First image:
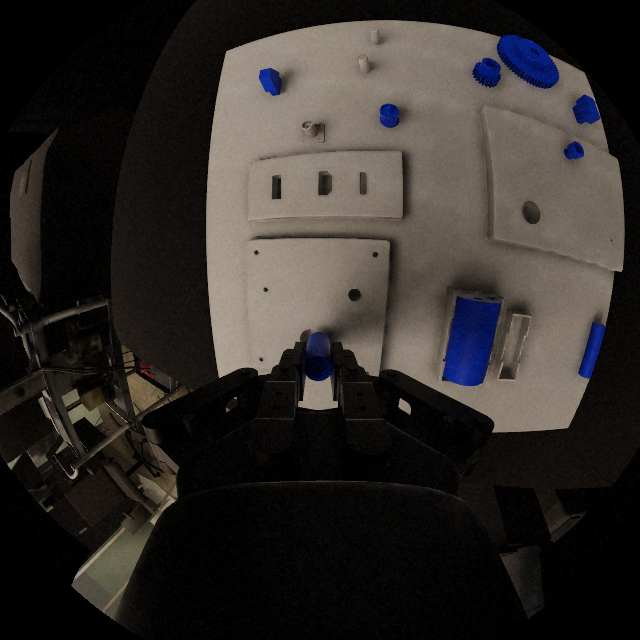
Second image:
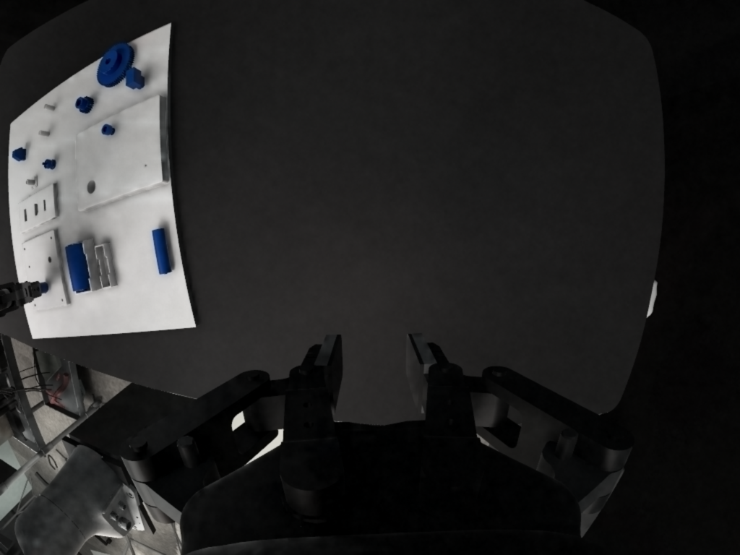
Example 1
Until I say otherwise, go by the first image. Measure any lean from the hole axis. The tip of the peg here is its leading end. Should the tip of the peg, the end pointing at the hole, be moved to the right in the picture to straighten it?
Yes

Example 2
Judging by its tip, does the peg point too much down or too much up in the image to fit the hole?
down

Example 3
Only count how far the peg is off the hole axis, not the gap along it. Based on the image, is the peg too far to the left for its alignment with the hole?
No
